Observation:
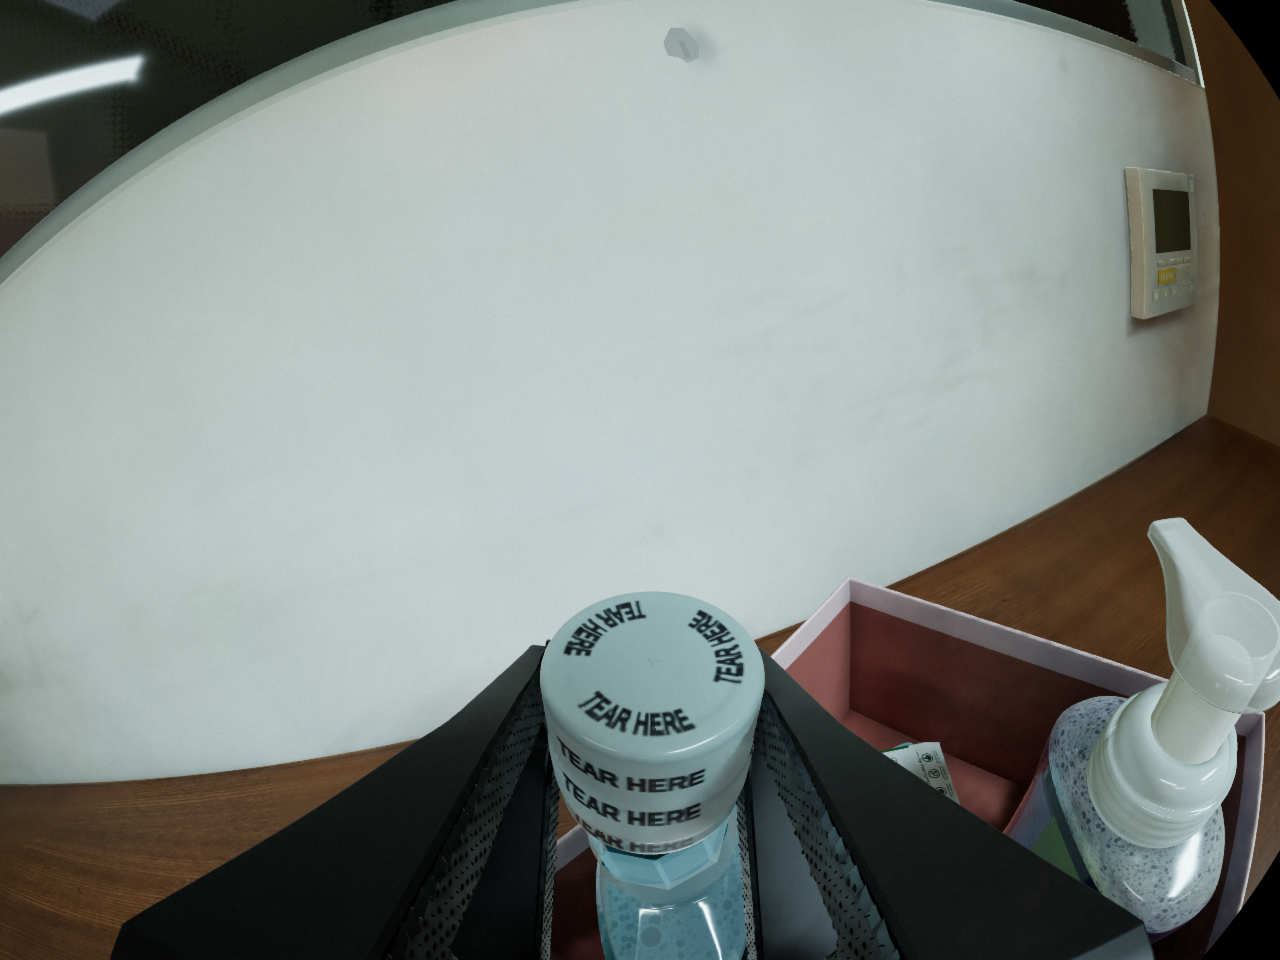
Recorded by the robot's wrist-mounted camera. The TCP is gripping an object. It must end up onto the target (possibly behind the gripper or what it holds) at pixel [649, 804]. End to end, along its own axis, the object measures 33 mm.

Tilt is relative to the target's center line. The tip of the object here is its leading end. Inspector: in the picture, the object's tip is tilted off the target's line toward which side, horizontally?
Left

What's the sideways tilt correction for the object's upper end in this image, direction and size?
Left, 11°

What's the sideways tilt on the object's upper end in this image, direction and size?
Right, 11°

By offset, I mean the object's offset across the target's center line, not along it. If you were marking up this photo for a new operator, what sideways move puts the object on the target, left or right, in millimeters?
Left, 2.2 mm

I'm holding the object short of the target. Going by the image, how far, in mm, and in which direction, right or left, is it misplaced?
2.2 mm, right

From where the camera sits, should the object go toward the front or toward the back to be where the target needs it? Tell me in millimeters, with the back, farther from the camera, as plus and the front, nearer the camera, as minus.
-2.9 mm

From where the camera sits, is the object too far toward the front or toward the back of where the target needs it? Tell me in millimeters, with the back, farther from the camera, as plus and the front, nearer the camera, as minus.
+2.9 mm

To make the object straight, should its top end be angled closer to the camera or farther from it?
It should be angled farther from the camera.

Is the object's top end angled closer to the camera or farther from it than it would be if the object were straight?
It's angled closer to the camera.

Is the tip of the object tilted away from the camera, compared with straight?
Yes
